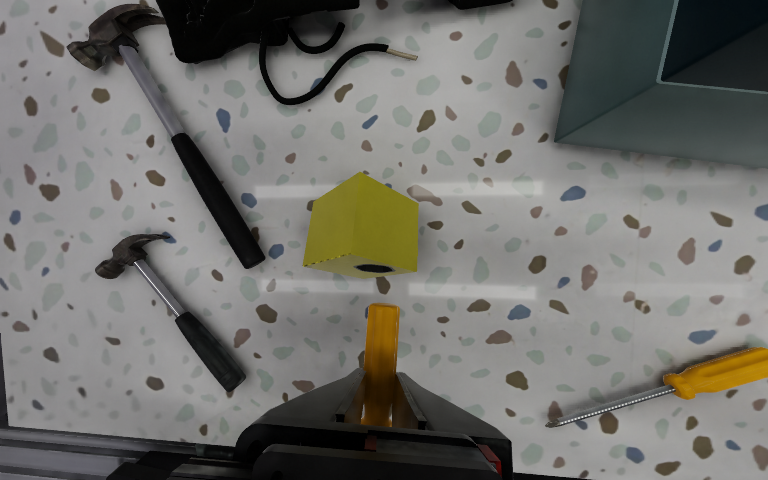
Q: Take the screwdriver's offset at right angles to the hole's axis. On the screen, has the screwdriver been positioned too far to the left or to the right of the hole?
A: It has been positioned too far to the right.

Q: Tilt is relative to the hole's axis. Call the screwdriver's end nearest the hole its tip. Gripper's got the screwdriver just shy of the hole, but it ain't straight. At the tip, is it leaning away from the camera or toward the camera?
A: Toward

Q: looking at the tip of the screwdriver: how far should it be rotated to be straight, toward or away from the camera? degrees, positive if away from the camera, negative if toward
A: +10.7°
